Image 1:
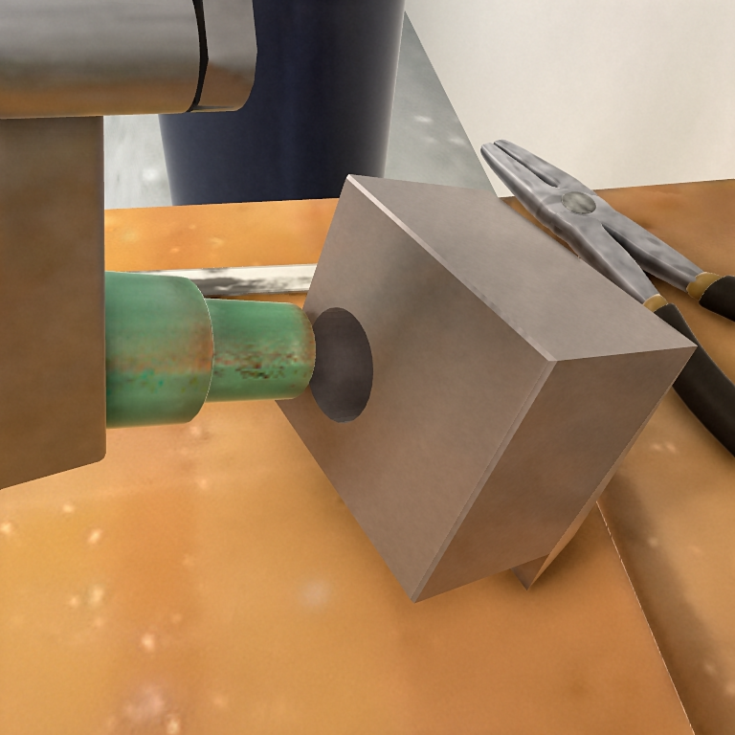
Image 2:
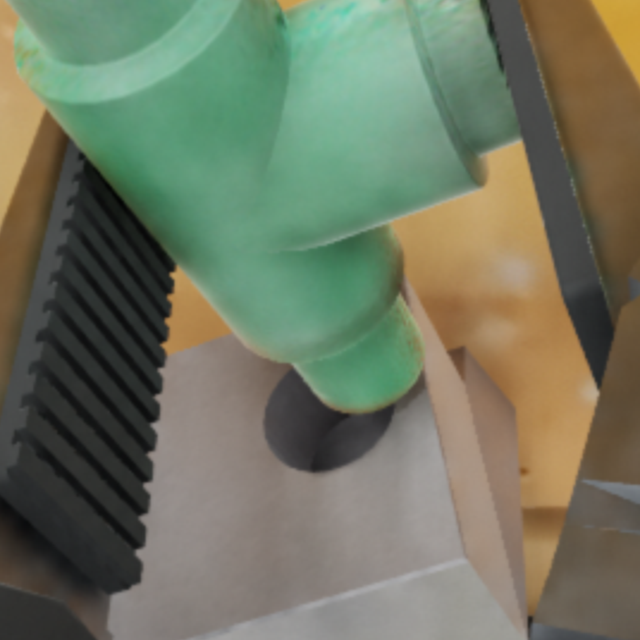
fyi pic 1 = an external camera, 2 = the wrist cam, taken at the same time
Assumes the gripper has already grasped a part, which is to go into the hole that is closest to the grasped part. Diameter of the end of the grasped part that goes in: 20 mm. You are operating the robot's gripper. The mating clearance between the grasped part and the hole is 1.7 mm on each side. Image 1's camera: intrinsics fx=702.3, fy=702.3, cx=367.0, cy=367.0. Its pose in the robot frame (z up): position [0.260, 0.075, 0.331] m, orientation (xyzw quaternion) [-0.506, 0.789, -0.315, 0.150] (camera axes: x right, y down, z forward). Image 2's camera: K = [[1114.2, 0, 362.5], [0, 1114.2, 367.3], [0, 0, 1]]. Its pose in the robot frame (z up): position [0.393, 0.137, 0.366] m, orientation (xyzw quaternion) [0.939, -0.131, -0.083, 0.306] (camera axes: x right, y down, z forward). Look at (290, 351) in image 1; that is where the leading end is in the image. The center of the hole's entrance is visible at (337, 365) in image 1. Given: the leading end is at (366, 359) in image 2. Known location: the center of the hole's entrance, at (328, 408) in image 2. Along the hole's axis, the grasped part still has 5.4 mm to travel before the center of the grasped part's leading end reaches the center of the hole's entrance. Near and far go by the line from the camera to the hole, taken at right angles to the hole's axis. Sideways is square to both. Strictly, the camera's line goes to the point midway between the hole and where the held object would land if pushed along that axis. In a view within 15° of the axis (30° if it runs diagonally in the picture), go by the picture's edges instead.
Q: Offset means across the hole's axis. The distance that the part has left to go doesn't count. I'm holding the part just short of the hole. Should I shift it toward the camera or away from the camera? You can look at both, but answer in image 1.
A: I should shift it toward the camera.

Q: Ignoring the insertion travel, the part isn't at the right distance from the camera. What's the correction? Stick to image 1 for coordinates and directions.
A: Bring it closer to the camera.

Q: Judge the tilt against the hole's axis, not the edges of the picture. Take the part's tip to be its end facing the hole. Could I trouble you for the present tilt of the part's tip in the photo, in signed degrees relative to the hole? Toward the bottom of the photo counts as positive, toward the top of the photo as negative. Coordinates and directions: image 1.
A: +3.2°

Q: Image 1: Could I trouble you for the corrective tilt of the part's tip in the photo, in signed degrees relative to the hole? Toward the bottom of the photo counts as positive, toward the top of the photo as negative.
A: -3.2°

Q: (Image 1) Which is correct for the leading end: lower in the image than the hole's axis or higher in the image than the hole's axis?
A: higher

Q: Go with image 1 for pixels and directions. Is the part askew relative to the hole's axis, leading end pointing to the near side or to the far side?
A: far side

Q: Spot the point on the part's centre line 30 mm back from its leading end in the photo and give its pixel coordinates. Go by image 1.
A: (150, 351)

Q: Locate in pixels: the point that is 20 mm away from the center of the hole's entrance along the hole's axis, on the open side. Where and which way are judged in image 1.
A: (249, 372)

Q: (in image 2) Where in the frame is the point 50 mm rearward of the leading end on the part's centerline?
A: (238, 172)

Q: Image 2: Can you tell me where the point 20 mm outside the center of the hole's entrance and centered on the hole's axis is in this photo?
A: (280, 344)

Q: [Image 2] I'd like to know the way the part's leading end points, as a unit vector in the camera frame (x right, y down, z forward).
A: [0.32, 0.46, 0.83]

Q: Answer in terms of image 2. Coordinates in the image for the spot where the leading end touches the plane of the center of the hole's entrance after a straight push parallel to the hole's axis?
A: (377, 376)

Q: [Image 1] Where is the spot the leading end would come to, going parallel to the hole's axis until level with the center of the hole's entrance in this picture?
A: (311, 349)

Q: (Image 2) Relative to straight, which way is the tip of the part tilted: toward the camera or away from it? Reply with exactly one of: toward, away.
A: away

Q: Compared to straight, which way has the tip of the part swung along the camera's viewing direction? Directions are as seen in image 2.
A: Away from the camera
